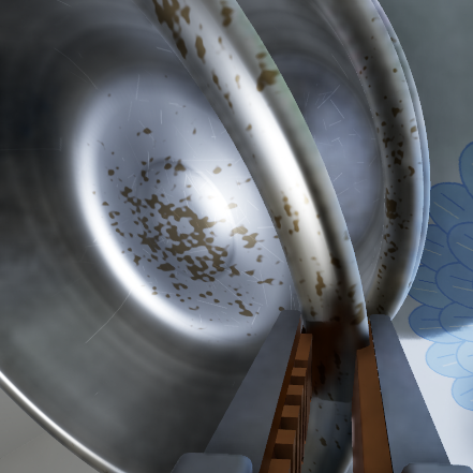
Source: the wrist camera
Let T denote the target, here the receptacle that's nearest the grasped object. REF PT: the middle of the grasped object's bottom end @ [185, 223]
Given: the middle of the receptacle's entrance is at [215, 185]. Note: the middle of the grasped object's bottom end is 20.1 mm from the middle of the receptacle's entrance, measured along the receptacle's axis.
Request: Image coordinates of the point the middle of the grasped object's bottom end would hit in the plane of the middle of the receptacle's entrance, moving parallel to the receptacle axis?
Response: [226, 211]

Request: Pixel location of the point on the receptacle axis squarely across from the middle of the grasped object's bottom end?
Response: [172, 194]

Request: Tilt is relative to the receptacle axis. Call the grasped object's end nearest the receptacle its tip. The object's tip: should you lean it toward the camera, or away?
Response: toward

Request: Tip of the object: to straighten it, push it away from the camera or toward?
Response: Toward

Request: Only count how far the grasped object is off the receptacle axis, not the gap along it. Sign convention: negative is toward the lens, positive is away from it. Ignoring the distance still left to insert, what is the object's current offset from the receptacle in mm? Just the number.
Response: -1.9

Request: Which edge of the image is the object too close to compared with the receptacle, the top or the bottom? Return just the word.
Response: bottom

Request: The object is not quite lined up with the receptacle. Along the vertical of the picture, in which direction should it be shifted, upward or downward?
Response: Upward
